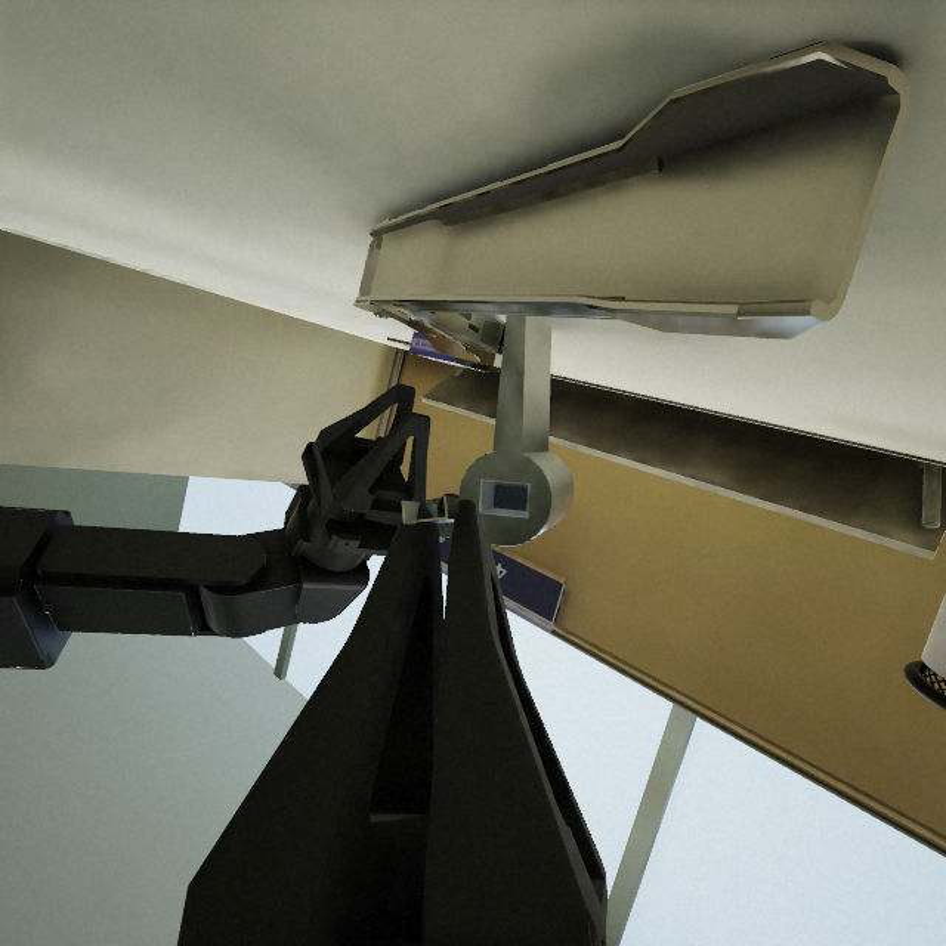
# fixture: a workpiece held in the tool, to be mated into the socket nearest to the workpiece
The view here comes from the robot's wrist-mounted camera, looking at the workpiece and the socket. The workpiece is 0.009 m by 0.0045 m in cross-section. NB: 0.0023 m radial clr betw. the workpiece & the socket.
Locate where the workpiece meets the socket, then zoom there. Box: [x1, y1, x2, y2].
[370, 390, 580, 600]
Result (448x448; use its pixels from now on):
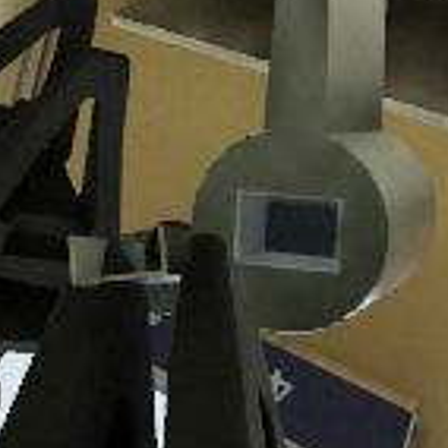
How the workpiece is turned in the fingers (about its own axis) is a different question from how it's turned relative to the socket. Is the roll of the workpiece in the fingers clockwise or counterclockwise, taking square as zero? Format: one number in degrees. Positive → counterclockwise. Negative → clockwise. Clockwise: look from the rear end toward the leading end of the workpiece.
1
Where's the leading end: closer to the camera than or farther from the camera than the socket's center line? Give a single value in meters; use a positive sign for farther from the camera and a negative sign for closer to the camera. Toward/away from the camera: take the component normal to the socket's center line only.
0.0017
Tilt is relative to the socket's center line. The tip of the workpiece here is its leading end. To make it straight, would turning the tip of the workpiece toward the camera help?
Yes
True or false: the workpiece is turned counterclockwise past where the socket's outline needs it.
True
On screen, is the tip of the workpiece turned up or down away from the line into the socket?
down
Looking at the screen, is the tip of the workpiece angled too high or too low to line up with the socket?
Too low
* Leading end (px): [180, 260]
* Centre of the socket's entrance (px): [287, 231]
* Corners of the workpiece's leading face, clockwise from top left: [138, 244], [218, 235], [222, 276], [142, 284]
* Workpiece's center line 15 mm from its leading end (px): [145, 257]
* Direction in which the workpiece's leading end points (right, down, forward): [0.20, 0.08, 0.98]
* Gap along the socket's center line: 0.0356 m
